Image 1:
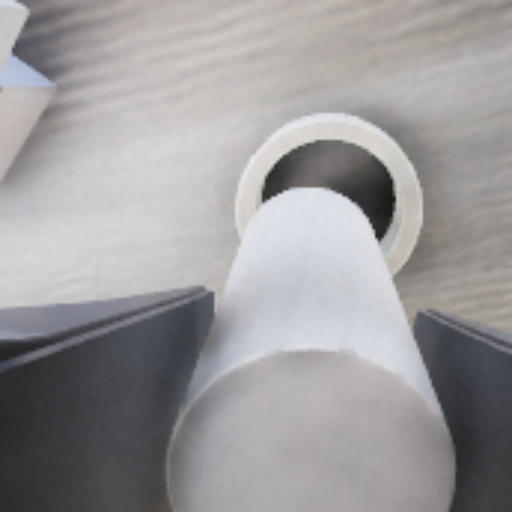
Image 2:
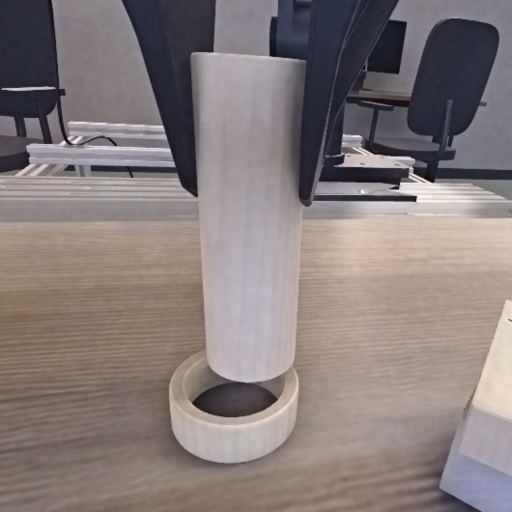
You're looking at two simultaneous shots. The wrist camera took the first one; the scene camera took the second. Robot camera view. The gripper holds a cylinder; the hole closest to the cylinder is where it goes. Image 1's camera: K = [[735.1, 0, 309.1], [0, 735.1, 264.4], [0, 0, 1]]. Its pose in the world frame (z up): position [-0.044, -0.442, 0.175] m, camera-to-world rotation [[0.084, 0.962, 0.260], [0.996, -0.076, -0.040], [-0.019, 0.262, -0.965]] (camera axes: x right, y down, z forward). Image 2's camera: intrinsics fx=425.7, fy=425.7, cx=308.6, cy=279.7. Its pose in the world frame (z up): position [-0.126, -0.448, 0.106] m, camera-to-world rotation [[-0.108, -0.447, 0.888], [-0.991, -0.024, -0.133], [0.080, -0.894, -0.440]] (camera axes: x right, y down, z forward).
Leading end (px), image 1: (309,254)
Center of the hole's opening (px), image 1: (328,212)
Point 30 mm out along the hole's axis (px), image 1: (329,244)
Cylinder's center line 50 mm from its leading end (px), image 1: (308,336)
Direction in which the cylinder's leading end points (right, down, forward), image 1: [0.00, -0.27, 0.96]
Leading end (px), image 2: (251,354)
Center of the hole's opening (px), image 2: (235,379)
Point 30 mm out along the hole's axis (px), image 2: (236,300)
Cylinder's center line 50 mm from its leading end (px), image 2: (252,214)
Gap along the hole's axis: 4.3 mm
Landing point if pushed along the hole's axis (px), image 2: (251,364)
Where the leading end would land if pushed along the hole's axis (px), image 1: (309,249)
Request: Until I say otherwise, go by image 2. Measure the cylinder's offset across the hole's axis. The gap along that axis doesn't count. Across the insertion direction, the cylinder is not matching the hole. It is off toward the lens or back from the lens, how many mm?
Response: Back from the lens, 8.0 mm.
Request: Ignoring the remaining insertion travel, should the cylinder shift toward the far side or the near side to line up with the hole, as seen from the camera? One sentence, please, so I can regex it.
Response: It should shift toward the near side.
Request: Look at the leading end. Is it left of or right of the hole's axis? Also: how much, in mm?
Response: Right, 5.1 mm
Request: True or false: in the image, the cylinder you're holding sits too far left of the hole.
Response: False
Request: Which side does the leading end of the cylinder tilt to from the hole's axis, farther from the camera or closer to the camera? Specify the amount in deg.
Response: Closer, 1 deg
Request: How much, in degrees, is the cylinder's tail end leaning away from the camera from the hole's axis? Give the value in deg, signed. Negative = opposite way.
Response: 1
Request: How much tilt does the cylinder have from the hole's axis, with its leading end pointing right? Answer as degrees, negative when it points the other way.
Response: 1
